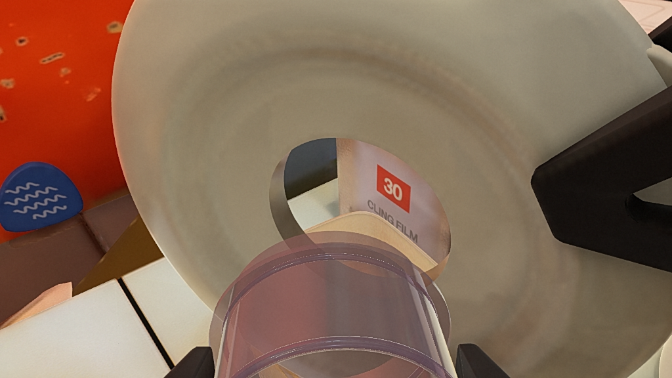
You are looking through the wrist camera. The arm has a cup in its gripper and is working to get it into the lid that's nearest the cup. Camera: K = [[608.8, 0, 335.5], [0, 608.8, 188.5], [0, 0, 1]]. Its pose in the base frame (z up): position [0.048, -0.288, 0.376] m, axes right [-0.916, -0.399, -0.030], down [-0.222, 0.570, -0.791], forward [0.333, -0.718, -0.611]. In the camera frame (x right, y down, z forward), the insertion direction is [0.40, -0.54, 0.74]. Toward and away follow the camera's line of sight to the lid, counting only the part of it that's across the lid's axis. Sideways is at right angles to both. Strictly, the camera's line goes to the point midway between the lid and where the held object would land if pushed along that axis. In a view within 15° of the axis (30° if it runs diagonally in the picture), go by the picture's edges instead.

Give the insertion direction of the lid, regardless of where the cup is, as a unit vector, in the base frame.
[0.00, -1.00, -0.04]
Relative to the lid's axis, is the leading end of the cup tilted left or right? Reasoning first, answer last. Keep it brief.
Leading end at (328,311)
10 mm back along its center line: (331,348)
If it were straight, that would be at (307,347)
The difference has a component of 20.7 px right
At about 5.31 px/mm, that's 20.7 / 5.31 = 3.9 mm
Its back end leans asin(3.9 / 10) = 23° that way, so its leading end points left
So: Left
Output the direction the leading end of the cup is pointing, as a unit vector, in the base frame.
[0.45, -0.88, -0.10]
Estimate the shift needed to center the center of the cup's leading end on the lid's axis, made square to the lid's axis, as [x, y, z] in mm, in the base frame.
[3.8, -0.2, 4.2]
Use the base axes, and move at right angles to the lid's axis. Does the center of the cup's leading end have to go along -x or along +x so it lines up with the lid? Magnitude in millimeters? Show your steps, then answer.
Move right ≈ -5.1 mm, along [-0.92, 0.01, -0.39]
Move farther from the camera ≈ -2.4 mm, along [0.39, 0.03, -0.92]
x: -5.1 × -0.92 + -2.4 × 0.39 = 3.8 mm
So: +x, 3.8 mm
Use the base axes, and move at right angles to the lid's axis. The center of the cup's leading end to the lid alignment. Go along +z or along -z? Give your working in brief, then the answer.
Move right ≈ -5.1 mm, along [-0.92, 0.01, -0.39]
Move farther from the camera ≈ -2.4 mm, along [0.39, 0.03, -0.92]
z: -5.1 × -0.39 + -2.4 × -0.92 = 4.2 mm
So: +z
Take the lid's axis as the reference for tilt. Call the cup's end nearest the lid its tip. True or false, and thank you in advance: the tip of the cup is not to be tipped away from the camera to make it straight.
True
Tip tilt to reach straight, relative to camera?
15° toward the camera.
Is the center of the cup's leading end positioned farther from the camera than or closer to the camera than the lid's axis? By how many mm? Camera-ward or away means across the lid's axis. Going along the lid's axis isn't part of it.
Farther, 2.4 mm
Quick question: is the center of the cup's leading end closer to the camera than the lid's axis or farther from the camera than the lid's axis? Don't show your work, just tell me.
Farther
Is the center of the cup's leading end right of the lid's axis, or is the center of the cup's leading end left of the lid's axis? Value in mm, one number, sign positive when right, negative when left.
5.1
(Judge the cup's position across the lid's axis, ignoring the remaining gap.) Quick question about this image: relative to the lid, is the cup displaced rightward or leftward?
It's displaced rightward.
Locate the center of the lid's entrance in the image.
(344,239)
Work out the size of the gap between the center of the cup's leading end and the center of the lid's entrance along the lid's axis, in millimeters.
17.1 mm
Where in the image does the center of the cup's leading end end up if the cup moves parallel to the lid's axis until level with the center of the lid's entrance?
(360,258)
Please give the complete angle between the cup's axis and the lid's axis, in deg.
27°
